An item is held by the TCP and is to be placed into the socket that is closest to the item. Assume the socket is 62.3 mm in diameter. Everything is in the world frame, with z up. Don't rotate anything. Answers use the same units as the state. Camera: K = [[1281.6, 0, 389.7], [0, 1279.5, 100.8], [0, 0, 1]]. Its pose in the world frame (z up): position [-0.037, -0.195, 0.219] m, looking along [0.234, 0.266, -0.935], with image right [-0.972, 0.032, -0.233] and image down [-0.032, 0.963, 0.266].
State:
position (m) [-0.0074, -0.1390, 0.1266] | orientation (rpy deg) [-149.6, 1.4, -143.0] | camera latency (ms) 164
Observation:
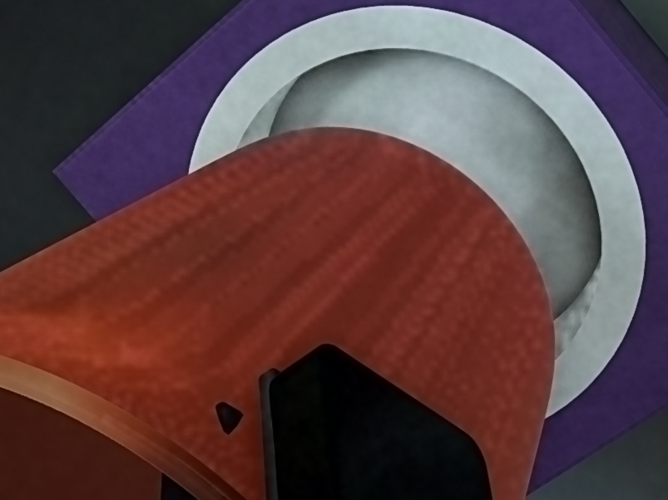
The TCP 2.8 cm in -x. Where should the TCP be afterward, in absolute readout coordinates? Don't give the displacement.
[-0.0354, -0.1390, 0.1266]

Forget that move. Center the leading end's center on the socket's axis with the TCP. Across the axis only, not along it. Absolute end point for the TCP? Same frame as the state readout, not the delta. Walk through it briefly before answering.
Now at [-0.0074, -0.1390, 0.1266]
Move by [-0.0004, -0.0010, 0.0000]
x: -0.0074 - 0.0004 = -0.0078
y: -0.1390 - 0.0010 = -0.1400
z: 0.1266 + 0.0000 = 0.1266
So: [-0.0078, -0.1400, 0.1266]
